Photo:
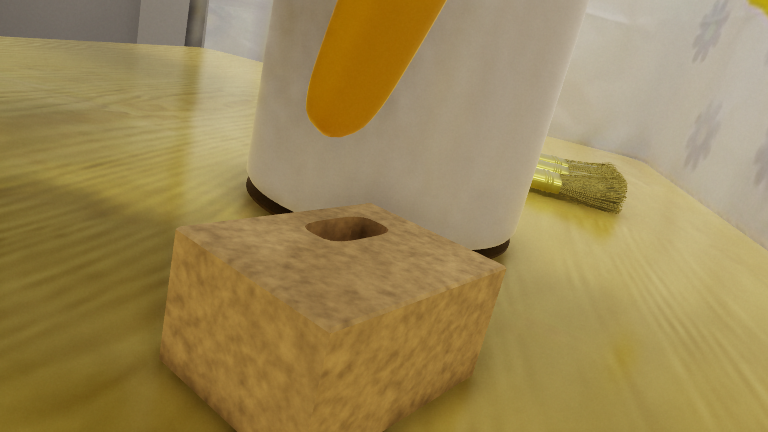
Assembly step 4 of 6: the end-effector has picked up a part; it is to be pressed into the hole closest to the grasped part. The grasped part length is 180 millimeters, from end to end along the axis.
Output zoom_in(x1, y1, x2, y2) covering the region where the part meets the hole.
zoom_in(90, 0, 500, 410)
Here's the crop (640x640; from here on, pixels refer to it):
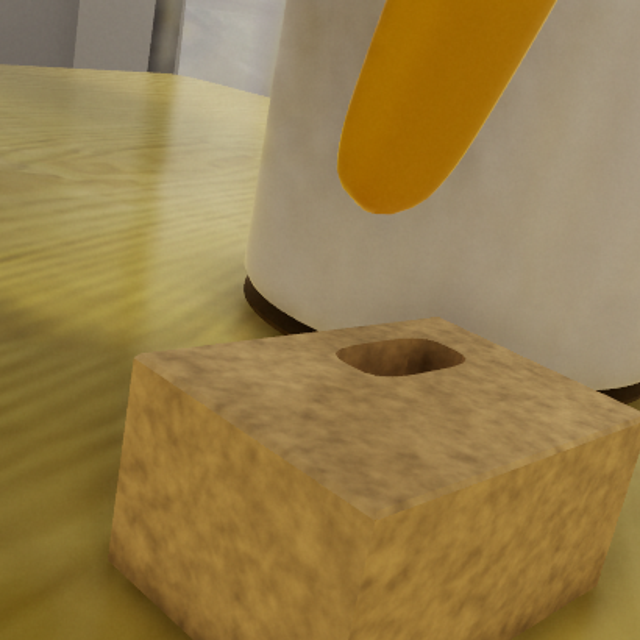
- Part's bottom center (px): (374, 205)
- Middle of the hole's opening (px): (403, 356)
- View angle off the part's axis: 69.1 deg
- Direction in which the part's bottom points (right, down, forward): [-0.45, 0.78, 0.43]
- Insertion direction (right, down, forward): [-0.23, 0.93, 0.29]
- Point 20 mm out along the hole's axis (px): (432, 226)
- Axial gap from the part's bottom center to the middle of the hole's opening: 0.023 m
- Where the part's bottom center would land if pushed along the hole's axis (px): (340, 370)

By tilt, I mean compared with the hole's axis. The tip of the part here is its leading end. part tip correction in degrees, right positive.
13.6

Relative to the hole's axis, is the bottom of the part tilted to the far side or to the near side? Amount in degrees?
10.8 deg to the far side

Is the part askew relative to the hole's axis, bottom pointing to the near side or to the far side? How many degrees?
10.8 deg to the far side

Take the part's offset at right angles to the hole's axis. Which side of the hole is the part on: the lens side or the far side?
the lens side

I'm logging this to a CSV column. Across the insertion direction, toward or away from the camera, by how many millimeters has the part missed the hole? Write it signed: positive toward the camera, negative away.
11

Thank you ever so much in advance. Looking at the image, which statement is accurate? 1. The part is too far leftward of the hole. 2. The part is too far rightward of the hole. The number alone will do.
1

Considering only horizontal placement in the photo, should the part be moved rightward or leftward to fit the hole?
It should be moved rightward.
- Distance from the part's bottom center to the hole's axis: 0.014 m
